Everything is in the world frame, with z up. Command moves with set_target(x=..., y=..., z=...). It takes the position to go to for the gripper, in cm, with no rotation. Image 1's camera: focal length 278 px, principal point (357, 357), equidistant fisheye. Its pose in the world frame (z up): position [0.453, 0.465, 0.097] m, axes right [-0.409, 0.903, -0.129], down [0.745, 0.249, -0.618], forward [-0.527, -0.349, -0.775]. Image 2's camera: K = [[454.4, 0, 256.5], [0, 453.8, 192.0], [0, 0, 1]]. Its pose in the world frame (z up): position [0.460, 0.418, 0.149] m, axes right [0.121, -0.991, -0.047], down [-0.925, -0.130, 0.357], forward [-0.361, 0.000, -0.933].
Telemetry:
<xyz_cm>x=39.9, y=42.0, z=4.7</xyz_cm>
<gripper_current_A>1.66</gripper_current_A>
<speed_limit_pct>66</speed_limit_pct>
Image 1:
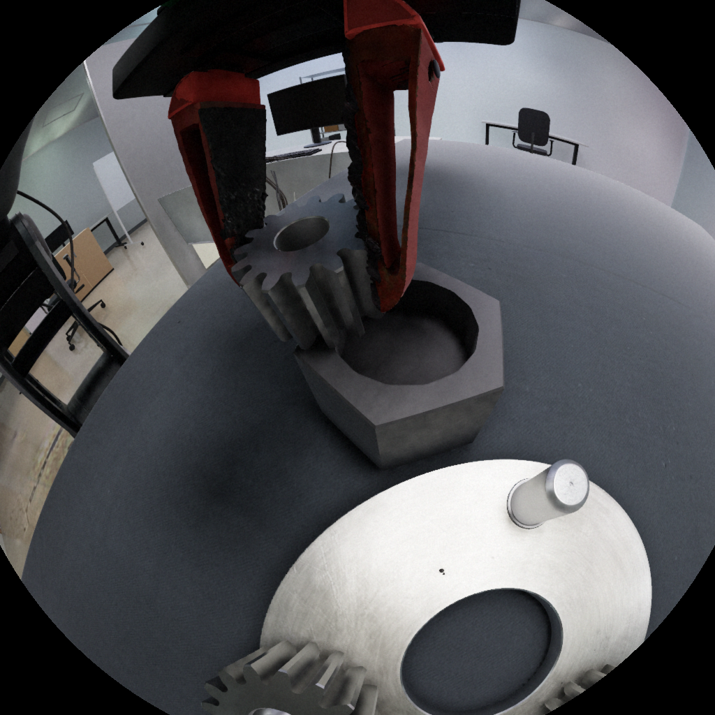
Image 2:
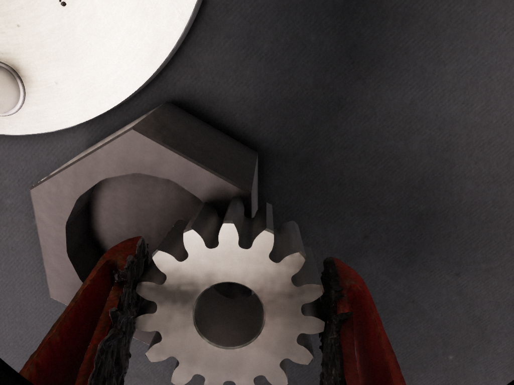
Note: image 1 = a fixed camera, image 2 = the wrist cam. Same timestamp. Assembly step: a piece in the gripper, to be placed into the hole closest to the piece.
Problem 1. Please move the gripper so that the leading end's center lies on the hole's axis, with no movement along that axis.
set_target(x=40.0, y=44.6, z=4.7)
